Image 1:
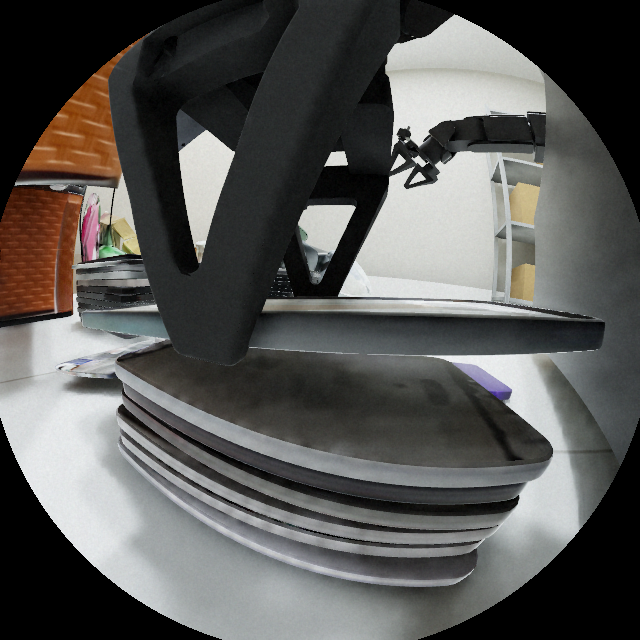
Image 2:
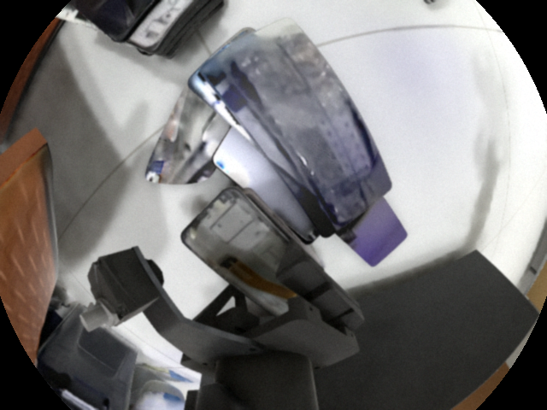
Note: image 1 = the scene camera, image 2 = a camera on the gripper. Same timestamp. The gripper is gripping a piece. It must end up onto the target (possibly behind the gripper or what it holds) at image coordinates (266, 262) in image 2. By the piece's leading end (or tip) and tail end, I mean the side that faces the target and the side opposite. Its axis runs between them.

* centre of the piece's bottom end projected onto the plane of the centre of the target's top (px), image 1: (291, 364)

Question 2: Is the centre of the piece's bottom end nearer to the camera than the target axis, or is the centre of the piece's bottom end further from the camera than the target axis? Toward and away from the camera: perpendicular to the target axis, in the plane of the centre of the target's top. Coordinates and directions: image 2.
nearer

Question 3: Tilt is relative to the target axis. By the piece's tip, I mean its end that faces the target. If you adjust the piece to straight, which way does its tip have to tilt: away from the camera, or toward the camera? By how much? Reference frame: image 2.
Toward the camera, 4 degrees
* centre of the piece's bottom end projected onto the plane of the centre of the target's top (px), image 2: (266, 259)
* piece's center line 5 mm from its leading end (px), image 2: (266, 273)
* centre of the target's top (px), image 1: (298, 368)
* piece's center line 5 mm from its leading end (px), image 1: (293, 303)
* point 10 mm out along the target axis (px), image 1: (300, 338)
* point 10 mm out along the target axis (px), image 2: (266, 269)
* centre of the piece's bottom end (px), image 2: (266, 269)
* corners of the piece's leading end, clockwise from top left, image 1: (77, 326), (192, 308), (484, 312), (615, 349)

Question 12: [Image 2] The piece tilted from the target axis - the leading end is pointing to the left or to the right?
right

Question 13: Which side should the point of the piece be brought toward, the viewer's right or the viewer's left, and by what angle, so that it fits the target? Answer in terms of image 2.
The viewer's left, 4°
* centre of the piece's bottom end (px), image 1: (294, 318)
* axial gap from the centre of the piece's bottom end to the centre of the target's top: 16 mm

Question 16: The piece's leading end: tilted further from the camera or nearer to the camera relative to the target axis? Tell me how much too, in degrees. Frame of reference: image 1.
nearer, 1°
